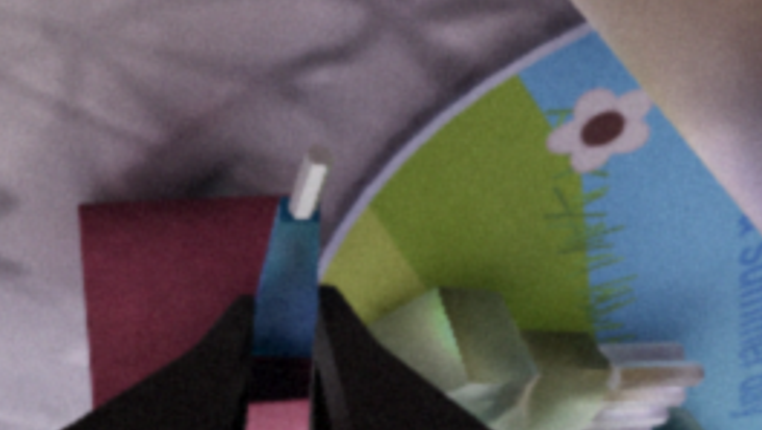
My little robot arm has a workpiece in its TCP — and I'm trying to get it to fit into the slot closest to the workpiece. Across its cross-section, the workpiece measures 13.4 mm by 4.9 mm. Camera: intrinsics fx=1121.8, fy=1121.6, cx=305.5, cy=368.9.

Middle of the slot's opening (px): [266, 347]
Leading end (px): [281, 347]
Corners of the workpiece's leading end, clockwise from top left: [246, 334], [316, 340], [316, 361], [244, 355]
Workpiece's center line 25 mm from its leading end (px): [293, 266]
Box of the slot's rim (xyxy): [226, 333, 306, 362]
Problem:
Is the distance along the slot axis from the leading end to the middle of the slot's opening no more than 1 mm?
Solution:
Yes
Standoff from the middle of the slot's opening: 0.8 mm
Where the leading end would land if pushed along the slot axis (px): [280, 350]
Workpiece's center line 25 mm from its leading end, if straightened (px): [293, 256]
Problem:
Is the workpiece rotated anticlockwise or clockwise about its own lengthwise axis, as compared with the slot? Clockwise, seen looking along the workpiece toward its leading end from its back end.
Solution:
Clockwise
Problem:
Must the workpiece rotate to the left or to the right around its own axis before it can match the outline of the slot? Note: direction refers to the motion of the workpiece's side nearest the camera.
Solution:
Right
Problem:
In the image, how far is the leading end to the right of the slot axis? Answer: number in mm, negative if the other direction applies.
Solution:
2.8
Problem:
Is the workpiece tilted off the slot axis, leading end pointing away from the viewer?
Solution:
Yes
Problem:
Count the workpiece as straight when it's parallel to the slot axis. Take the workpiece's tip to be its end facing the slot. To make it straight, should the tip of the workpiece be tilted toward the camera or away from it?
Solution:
The tip should be tilted 5.3° toward the camera.
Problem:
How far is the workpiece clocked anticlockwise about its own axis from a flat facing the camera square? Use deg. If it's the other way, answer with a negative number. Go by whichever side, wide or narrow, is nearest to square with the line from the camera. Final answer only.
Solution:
4.8
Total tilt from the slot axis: 5.4°
